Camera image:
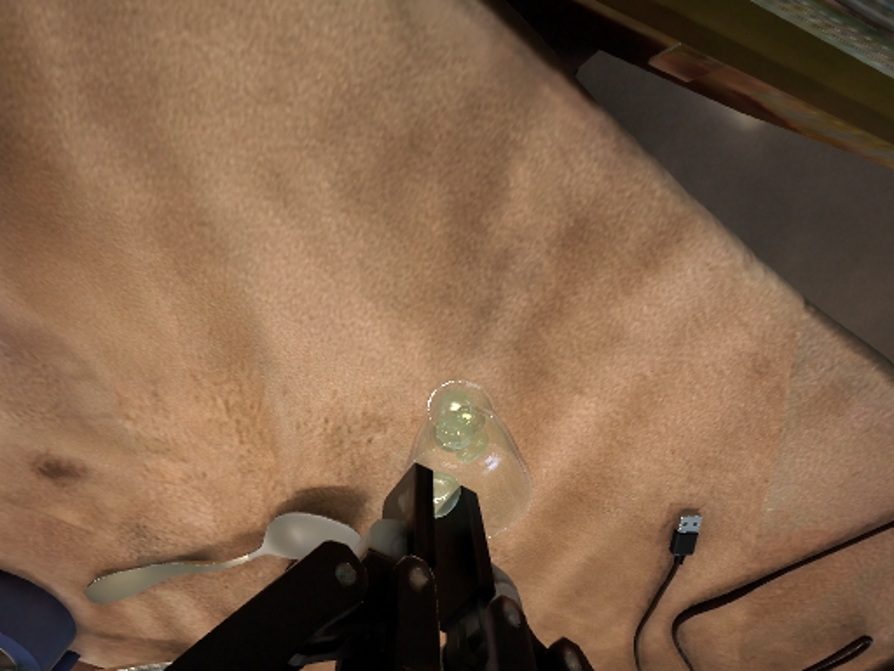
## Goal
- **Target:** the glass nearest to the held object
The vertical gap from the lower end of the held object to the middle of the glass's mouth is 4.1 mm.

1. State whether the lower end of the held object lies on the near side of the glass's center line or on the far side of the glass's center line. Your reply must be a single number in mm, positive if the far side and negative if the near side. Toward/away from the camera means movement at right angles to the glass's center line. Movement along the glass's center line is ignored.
-8
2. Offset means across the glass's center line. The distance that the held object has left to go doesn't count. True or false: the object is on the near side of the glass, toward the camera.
True
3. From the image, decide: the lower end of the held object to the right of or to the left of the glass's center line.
Left
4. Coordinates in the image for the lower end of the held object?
[434, 487]
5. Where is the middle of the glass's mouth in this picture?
[466, 495]
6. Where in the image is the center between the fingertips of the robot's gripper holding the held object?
[429, 495]
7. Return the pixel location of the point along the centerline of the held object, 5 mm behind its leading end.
[434, 498]
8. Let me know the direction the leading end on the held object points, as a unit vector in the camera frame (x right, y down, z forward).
[-0.03, -0.33, 0.94]
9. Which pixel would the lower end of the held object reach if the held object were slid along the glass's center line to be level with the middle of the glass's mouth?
[434, 479]
